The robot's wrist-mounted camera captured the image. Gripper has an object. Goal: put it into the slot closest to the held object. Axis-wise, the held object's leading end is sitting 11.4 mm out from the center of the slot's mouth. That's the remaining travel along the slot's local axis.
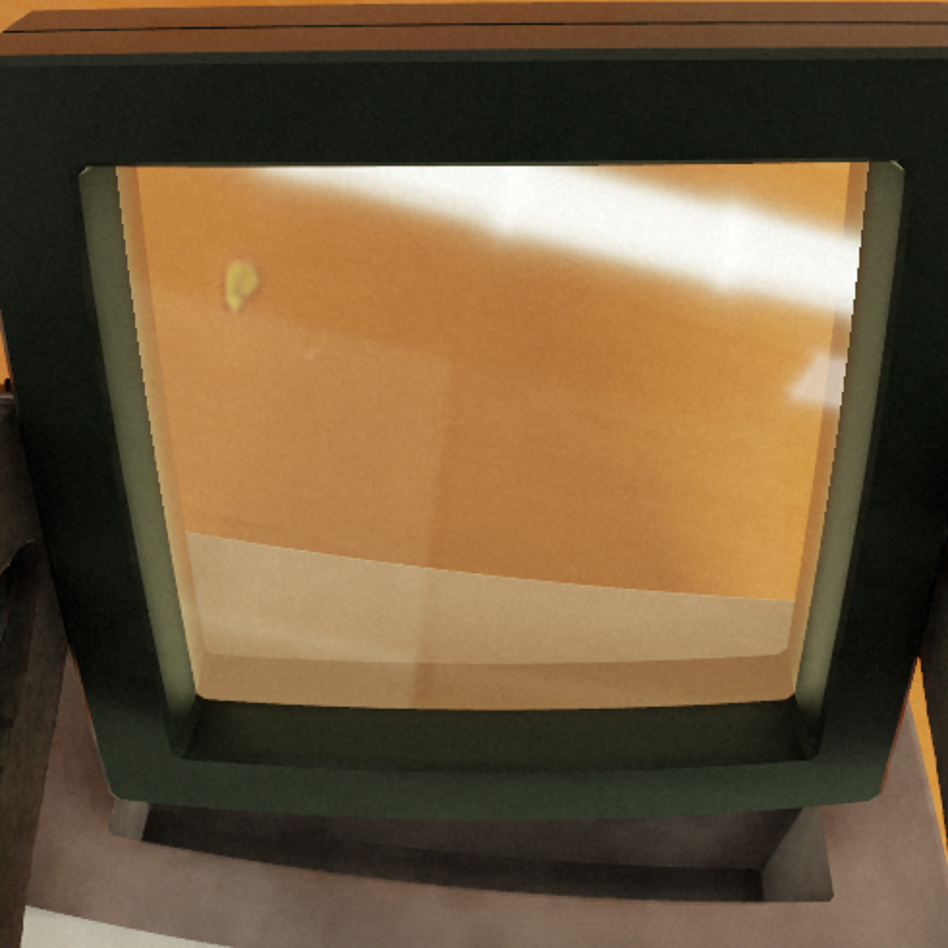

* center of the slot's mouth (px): (481, 824)
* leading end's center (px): (495, 770)
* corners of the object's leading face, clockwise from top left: (141, 703), (851, 703), (882, 803), (108, 802)
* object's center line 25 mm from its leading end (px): (494, 566)
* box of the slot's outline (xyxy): [106, 712, 834, 901]
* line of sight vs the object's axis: 41.8°
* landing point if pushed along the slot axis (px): (478, 828)
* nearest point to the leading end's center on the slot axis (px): (498, 765)
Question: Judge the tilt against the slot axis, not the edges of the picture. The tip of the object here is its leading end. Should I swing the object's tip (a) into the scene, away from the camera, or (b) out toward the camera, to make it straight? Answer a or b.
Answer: a
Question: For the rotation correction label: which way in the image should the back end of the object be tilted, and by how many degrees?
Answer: Right, 10.3°
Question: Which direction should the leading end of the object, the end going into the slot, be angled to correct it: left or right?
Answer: left
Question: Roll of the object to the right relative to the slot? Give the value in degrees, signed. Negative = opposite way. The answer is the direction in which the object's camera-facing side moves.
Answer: 0.6
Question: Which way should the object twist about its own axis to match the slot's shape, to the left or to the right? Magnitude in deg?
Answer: 0.6° left
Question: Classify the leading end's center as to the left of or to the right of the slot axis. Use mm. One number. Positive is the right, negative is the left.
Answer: -0.2
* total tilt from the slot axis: 12.6°
